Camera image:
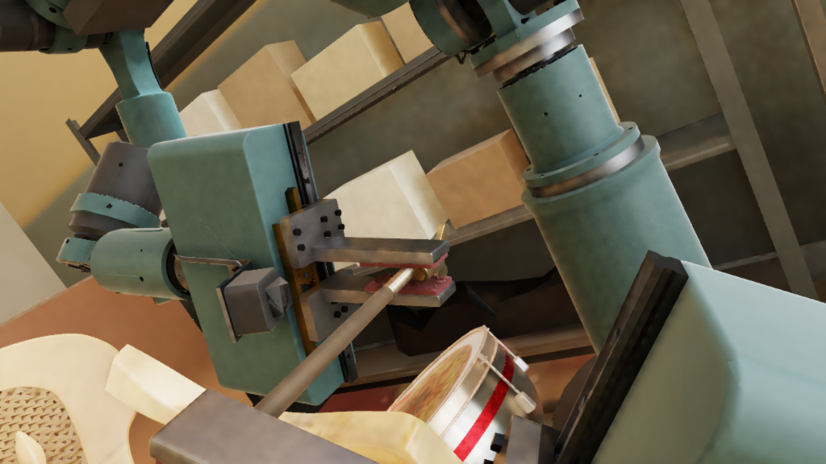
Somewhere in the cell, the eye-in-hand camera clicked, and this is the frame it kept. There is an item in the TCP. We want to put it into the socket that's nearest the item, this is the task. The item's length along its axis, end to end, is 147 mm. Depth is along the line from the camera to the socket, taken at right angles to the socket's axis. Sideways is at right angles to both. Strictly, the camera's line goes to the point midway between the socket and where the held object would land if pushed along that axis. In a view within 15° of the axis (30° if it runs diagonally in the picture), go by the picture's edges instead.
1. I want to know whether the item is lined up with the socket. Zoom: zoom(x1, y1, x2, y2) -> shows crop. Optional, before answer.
zoom(370, 240, 470, 340)
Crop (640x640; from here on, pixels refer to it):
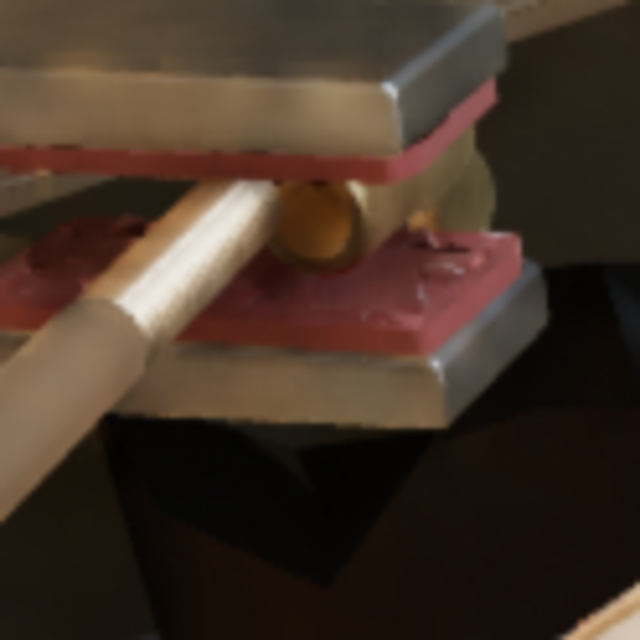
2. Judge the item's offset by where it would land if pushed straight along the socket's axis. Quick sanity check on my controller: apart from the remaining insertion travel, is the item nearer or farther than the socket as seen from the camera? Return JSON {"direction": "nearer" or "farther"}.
{"direction": "farther"}
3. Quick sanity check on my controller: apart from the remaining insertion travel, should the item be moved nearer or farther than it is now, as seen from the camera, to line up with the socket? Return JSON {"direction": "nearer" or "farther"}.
{"direction": "nearer"}
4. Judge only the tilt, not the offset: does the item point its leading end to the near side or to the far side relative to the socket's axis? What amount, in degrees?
Far side, 8°
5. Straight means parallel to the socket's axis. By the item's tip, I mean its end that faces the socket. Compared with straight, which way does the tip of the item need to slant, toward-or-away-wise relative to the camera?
Toward the camera
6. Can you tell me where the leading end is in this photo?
(243, 201)
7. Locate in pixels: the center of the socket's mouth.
(309, 217)
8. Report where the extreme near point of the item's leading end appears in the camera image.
(273, 176)
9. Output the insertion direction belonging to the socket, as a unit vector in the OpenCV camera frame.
[0.47, -0.32, 0.82]
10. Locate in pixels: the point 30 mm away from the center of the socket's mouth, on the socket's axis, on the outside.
(92, 402)
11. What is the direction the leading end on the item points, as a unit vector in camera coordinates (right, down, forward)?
[0.34, -0.28, 0.90]
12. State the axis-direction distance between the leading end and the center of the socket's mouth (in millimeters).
1.2 mm
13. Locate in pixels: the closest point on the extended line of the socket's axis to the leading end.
(301, 223)
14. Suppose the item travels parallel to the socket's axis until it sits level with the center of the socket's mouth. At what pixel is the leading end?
(251, 195)
